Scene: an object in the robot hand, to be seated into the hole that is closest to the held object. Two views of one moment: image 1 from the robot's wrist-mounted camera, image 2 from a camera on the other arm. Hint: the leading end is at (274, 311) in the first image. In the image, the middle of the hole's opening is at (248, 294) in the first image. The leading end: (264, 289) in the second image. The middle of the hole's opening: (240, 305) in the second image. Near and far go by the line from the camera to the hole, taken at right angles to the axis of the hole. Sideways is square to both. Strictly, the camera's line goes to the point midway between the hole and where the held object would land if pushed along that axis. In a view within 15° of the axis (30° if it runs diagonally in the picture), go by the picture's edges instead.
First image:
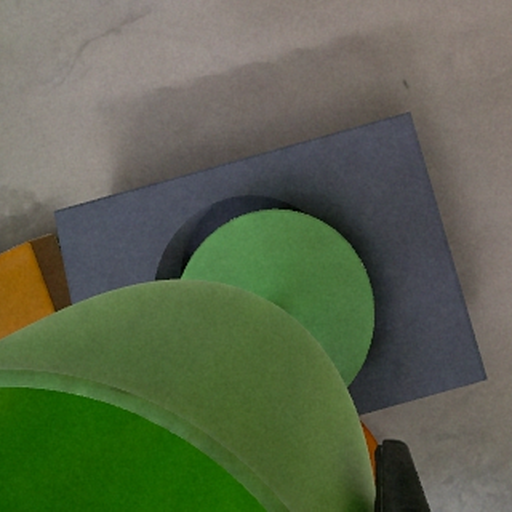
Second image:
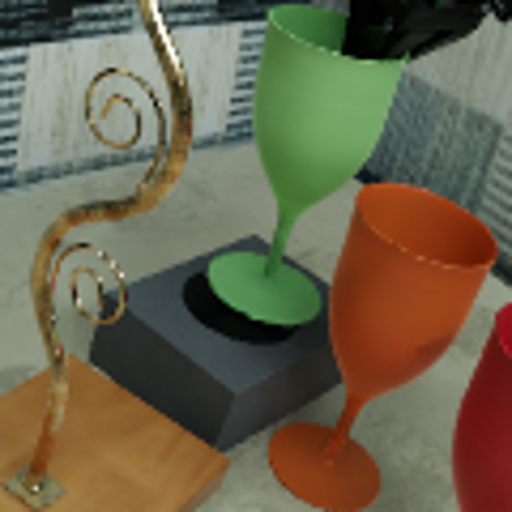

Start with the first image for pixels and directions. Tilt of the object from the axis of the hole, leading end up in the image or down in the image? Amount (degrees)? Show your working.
Leading end at (274, 311)
50 mm back along its center line: (244, 362)
If it were straight, that would be at (244, 365)
The difference has a component of 2.3 px up in the image
At about 3.63 px/mm, that's 2.3 / 3.63 = 0.6 mm
Its back end leans asin(0.6 / 50) = 1° that way, so its leading end points down in the image
Answer: 1 deg down
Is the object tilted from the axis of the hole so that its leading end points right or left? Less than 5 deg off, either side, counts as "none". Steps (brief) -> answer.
Leading end at (274, 311)
50 mm back along its center line: (244, 362)
If it were straight, that would be at (244, 365)
The difference has a component of 0.7 px right
At about 3.39 px/mm, that's 0.7 / 3.39 = 0.2 mm
Its back end leans asin(0.2 / 50) = 0° that way
Answer: none
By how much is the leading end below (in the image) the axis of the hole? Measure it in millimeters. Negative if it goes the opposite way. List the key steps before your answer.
Leading end at (274, 311), hole at (248, 294)
Gap along the axis ≈ 12.5 mm
Pushed straight in, it lands at (280, 301)
Its miss has a component of 7.3 px down in the image
Scale that way ≈ 2.62 px/mm
Offset = 7.3 / 2.62 = 2.8 mm
Answer: 2.8
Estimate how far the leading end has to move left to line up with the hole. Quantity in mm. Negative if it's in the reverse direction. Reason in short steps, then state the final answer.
Leading end at (274, 311), hole at (248, 294)
Gap along the axis ≈ 12.5 mm
Pushed straight in, it lands at (280, 301)
Its miss has a component of 31.4 px right
Scale that way ≈ 2.48 px/mm
Offset = 31.4 / 2.48 = 12.7 mm
Answer: 12.7
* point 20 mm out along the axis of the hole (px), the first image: (236, 309)
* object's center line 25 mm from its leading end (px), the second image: (275, 253)
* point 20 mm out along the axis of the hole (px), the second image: (249, 278)
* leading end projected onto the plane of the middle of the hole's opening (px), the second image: (258, 306)
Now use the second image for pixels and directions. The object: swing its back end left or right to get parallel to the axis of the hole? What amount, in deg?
0 deg
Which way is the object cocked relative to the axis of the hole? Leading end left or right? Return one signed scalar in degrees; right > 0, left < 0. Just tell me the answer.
0
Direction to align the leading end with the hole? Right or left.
left
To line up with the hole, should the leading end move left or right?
left
